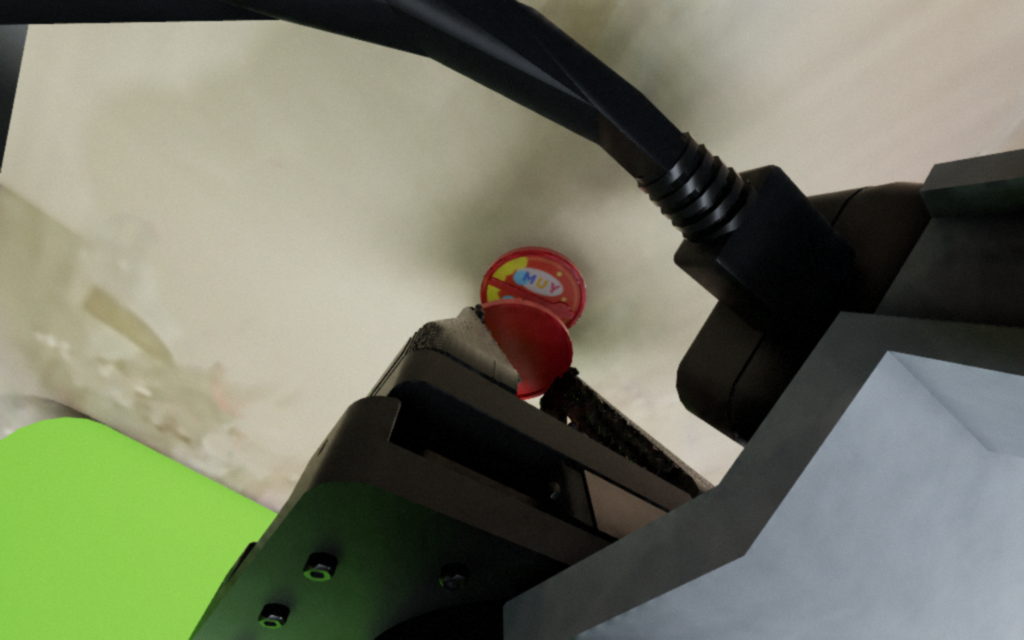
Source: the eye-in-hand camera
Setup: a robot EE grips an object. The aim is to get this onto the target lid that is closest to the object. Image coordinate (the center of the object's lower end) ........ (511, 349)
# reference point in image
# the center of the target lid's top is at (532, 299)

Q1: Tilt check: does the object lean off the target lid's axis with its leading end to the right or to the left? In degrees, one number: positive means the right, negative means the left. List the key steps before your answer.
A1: Leading end at (511, 349)
10 mm back along its center line: (510, 365)
If it were straight, that would be at (509, 366)
The difference has a component of 1.4 px to the right
At about 2.53 px/mm, that's 1.4 / 2.53 = 0.6 mm
Its rear end leans asin(0.6 / 10) = 3° that way, so its leading end points to the left
Answer: -3
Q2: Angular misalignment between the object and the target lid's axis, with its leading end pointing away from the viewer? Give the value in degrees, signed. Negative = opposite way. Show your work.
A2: Leading end at (511, 349)
10 mm back along its center line: (510, 365)
If it were straight, that would be at (509, 366)
The difference has a component of 1.3 px toward the viewer
At about 1.84 px/mm, that's 1.3 / 1.84 = 0.7 mm
Its rear end leans asin(0.7 / 10) = 4° that way, so its leading end points away from the viewer
Answer: 4
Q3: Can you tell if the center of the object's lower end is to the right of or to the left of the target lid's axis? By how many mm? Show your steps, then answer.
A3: Leading end at (511, 349), target lid at (532, 299)
Gap along the axis ≈ 29.2 mm
Pushed straight on, it lands at (517, 310)
Its miss has a component of 14.2 px to the left
Scale that way ≈ 2.1 px/mm
Offset = 14.2 / 2.1 = 6.8 mm
Answer: Left, 6.8 mm
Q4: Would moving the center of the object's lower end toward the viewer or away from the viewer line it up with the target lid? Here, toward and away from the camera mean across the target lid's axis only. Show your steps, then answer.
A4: Leading end at (511, 349), target lid at (532, 299)
Gap along the axis ≈ 29.2 mm
Pushed straight on, it lands at (517, 310)
Its miss has a component of 12.3 px away from the viewer
Scale that way ≈ 1.74 px/mm
Offset = 12.3 / 1.74 = 7.1 mm
Answer: Toward
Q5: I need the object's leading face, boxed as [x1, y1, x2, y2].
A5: [452, 297, 571, 393]
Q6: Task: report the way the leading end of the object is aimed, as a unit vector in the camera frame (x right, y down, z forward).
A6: [0.03, -0.54, 0.84]
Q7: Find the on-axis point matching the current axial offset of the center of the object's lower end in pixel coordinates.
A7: (529, 338)
